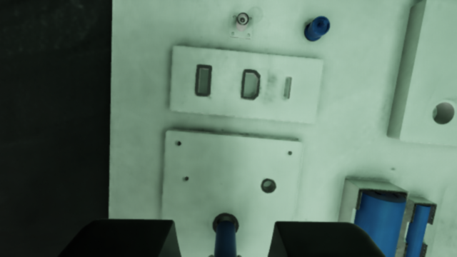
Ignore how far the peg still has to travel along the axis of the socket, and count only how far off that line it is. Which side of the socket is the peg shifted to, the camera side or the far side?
The far side, 2.0 mm.

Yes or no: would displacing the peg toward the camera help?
Yes
